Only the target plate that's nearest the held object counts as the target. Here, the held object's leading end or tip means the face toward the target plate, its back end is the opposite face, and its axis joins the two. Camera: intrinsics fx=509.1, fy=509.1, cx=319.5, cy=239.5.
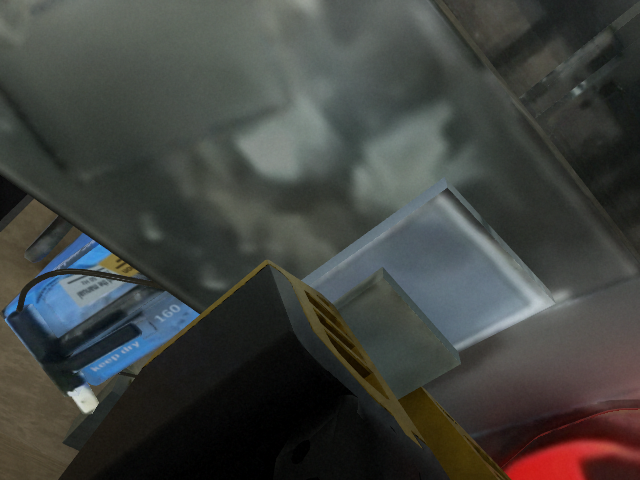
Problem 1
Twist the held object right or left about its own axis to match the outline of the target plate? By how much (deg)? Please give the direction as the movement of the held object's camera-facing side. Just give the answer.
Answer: 0°
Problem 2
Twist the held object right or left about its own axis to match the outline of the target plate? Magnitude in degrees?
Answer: 0°
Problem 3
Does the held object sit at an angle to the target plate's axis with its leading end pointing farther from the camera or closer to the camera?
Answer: Farther
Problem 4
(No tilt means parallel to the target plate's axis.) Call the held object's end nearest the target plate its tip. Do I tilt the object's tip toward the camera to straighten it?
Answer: Yes.
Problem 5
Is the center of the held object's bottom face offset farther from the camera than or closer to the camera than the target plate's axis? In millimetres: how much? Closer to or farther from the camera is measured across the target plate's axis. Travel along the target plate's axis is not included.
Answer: 0.2 mm farther
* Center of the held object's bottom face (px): [337, 365]
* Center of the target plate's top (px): [341, 345]
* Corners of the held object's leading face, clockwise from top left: [222, 381], [382, 266], [462, 348], [302, 444]
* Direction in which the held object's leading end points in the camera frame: [0.07, -0.47, 0.88]
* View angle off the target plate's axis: 48°
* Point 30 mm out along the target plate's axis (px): [336, 447]
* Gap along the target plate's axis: 6.6 mm
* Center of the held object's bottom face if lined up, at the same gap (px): [340, 365]
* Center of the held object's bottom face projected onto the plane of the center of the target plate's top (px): [338, 346]
